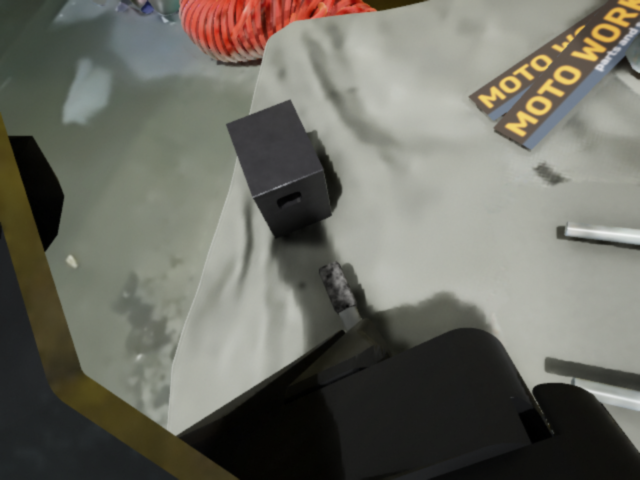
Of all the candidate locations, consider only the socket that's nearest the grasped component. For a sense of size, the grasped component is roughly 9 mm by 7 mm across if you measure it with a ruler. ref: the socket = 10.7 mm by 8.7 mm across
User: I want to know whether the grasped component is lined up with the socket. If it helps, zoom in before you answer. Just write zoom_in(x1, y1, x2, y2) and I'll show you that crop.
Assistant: zoom_in(220, 140, 410, 330)
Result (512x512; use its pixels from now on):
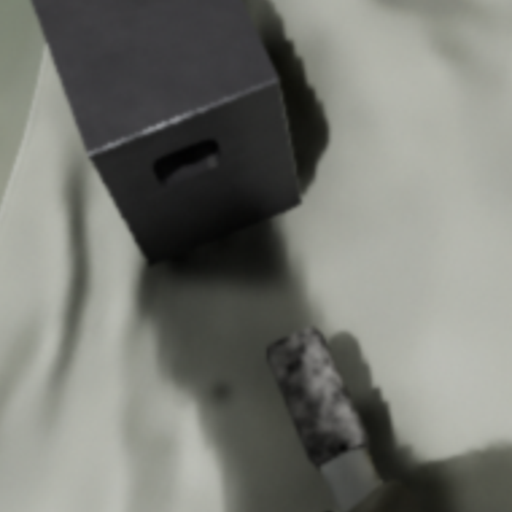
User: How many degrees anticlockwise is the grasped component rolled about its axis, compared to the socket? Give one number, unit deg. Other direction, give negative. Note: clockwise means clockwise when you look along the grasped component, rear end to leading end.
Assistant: 3
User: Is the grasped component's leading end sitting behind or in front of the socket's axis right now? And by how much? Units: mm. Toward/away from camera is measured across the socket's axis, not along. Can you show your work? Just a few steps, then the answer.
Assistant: Leading end at (291, 338), socket at (187, 162)
Gap along the axis ≈ 30.8 mm
Pushed straight in, it lands at (220, 172)
Its miss has a component of 21.8 px away from the viewer
Scale that way ≈ 3.24 px/mm
Offset = 21.8 / 3.24 = 6.7 mm
Answer: behind, 6.7 mm
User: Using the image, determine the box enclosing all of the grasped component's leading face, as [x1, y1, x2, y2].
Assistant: [260, 319, 320, 357]
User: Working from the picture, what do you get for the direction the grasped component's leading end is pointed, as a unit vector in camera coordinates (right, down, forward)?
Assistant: [-0.36, -0.83, 0.41]
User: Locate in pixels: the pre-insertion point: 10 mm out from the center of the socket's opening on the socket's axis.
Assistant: (209, 215)
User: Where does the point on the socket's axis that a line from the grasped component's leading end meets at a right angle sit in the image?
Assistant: (258, 334)
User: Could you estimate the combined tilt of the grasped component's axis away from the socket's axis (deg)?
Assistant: 1°
